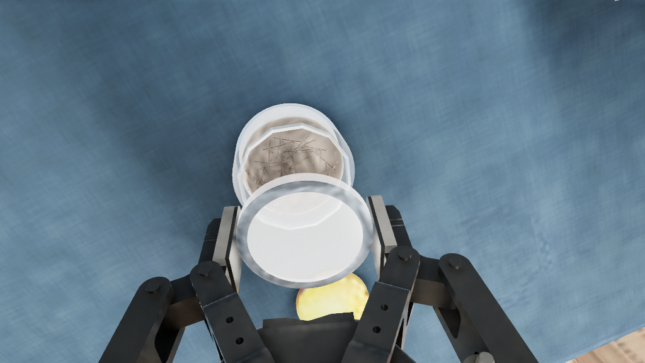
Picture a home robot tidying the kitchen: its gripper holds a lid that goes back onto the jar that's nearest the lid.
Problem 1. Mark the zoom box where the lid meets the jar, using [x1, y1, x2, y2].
[170, 50, 460, 340]
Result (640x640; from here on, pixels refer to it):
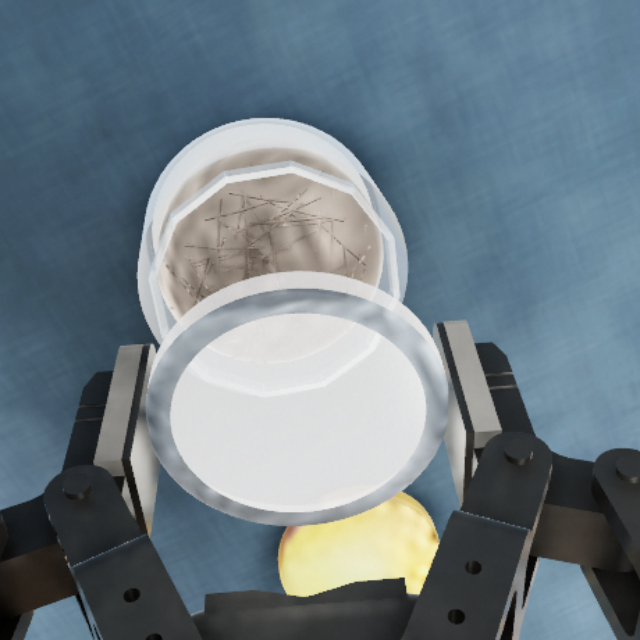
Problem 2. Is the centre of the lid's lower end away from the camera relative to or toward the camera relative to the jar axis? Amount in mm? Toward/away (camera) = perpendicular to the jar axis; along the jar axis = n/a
away, 17.4 mm
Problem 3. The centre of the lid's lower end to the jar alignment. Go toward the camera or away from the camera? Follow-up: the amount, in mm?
toward, 17.4 mm
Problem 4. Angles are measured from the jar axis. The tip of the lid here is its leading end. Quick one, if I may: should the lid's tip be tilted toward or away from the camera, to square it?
Away
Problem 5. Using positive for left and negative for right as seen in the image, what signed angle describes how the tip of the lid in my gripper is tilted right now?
-6°
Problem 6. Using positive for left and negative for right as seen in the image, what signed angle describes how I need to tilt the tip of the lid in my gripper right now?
6°
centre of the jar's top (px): (277, 288)
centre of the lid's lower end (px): (298, 398)
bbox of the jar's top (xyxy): [148, 166, 400, 397]
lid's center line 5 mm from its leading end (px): (299, 413)
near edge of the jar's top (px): (250, 168)
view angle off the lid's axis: 38°
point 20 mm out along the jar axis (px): (287, 328)
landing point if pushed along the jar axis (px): (289, 357)
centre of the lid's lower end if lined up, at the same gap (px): (286, 324)
